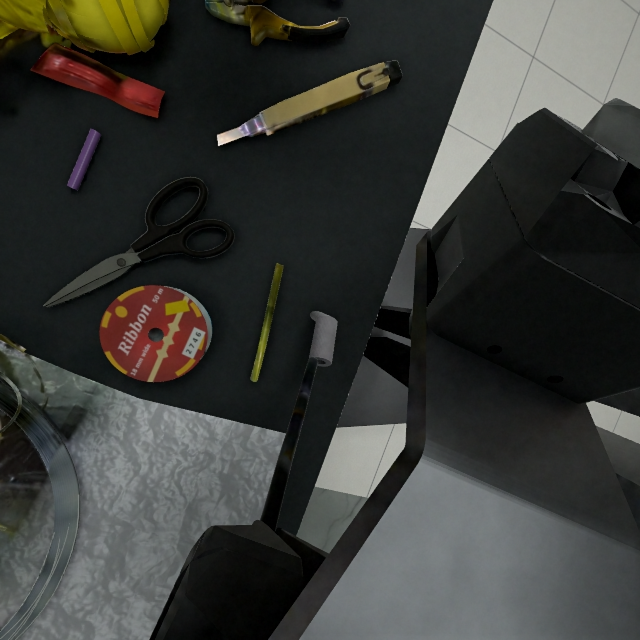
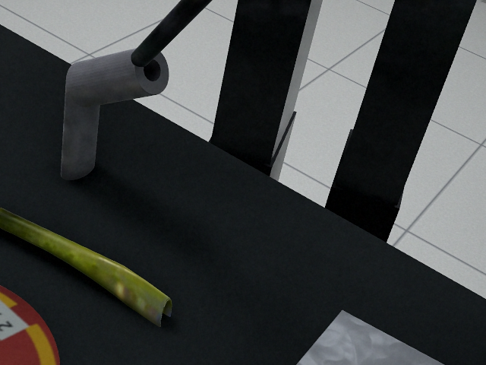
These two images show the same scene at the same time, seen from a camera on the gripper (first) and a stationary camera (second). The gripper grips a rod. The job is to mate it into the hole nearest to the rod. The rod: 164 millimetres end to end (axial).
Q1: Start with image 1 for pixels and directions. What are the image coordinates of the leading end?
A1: (313, 359)

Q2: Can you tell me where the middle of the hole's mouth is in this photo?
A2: (320, 362)

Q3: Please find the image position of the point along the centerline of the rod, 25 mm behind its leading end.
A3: (306, 384)

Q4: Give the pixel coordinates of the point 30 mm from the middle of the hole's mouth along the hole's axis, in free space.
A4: (313, 400)

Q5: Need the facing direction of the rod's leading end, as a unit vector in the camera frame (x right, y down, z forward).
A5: [0.17, -0.56, 0.81]

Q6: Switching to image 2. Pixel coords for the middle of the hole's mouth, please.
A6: (152, 70)

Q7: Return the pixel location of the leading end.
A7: (138, 60)

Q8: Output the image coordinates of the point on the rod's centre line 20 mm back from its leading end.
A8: (163, 34)

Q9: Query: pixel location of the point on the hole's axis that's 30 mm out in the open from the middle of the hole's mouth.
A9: (214, 57)

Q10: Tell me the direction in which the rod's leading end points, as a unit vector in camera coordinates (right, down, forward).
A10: [-0.52, 0.32, 0.79]

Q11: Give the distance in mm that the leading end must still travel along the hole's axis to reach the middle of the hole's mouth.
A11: 2 mm

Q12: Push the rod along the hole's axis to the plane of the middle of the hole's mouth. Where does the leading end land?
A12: (134, 61)

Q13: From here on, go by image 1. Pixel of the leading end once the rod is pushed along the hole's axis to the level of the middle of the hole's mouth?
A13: (314, 357)

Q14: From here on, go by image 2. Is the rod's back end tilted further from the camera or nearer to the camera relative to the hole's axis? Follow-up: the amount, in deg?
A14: 13.9° nearer

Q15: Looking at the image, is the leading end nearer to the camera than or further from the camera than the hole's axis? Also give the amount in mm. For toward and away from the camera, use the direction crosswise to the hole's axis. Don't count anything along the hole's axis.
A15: 8 mm nearer

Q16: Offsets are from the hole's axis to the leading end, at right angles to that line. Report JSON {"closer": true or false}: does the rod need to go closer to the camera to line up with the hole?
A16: {"closer": false}

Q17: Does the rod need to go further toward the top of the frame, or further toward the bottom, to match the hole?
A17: Further toward the bottom

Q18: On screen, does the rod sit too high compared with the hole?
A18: Yes

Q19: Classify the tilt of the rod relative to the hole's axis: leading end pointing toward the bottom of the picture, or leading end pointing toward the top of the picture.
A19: down

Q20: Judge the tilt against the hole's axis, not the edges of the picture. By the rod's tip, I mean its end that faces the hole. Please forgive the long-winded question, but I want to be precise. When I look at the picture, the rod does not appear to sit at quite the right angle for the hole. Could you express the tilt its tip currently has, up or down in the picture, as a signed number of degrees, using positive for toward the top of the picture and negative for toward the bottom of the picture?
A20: -19.1°

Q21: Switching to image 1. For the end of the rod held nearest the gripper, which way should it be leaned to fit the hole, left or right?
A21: right

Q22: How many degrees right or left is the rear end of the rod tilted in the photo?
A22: 3.3° left.
